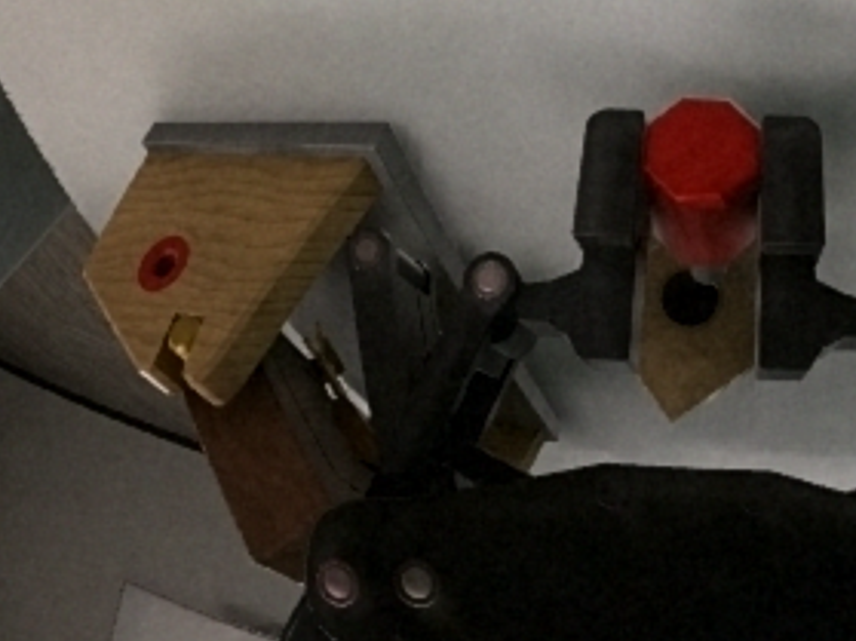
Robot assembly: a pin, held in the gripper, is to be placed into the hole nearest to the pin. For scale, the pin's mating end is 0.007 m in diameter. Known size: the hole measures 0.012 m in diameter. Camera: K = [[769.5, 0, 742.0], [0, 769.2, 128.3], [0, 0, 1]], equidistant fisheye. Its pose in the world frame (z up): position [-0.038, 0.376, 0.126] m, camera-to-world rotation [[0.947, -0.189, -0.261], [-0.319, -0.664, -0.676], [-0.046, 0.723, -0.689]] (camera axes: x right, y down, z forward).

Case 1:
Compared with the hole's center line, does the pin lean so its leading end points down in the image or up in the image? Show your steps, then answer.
Leading end at (708, 270)
50 mm back along its center line: (702, 161)
If it were straight, that would be at (671, 219)
The difference has a component of 58.6 px up in the image
At about 7.3 px/mm, that's 58.6 / 7.3 = 8.0 mm
Its back end leans asin(8.0 / 50) = 9° that way, so its leading end points down in the image
Answer: down

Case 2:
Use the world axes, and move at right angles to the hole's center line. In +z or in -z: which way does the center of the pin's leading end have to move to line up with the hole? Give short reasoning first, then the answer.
Move right ≈ -5.2 mm, along [0.96, -0.27, -0.02]
Move down in the image ≈ 4.3 mm, along [-0.10, -0.42, 0.90]
z: -5.2 × -0.02 + 4.3 × 0.9 = 4.0 mm
Answer: +z

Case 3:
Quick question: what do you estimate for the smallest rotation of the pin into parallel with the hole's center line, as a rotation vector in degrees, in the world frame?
[8, -4, 4]

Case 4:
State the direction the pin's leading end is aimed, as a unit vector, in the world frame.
[-0.34, -0.90, -0.28]

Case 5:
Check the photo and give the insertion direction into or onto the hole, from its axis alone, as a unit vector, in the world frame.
[-0.25, -0.87, -0.43]

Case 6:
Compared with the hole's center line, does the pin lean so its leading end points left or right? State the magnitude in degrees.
5° left

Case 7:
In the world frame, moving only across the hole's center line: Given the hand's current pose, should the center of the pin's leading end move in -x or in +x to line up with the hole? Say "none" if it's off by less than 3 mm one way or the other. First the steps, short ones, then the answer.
Move right ≈ -5.2 mm, along [0.96, -0.27, -0.02]
Move down in the image ≈ 4.3 mm, along [-0.10, -0.42, 0.90]
x: -5.2 × 0.96 + 4.3 × -0.1 = -5.4 mm
Answer: -x

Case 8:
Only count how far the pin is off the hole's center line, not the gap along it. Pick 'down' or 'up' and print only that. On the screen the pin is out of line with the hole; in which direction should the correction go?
down

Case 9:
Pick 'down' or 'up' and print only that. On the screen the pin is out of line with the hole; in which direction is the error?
up

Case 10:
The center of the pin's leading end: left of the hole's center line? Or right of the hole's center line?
right

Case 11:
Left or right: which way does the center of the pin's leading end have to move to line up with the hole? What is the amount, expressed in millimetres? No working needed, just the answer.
5.2 mm left
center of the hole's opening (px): (689, 297)
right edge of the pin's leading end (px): (726, 270)
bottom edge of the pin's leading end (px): (708, 286)
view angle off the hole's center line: 9°
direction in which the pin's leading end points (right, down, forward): [-0.02, 0.46, 0.89]

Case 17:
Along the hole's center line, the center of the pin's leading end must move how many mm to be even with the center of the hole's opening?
Hard to tell from nearly end-on: roughly 7 to 25 mm. A side view would settle it.
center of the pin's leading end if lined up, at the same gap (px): (681, 291)
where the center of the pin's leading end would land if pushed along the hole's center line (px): (714, 277)
